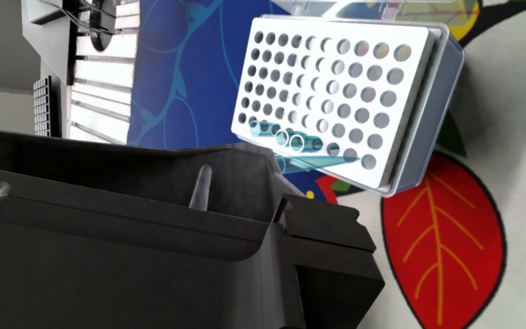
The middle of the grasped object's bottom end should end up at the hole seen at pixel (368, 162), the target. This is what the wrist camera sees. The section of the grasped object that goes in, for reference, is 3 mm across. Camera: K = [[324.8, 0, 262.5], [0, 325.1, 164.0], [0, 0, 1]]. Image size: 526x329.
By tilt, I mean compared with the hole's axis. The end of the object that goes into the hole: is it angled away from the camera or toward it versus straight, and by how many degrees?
Toward the camera, 12°
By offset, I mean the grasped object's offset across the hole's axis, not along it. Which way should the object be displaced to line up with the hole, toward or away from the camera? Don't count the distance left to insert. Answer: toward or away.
toward
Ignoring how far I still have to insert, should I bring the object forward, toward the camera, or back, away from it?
I should bring it forward.
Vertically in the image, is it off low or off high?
High
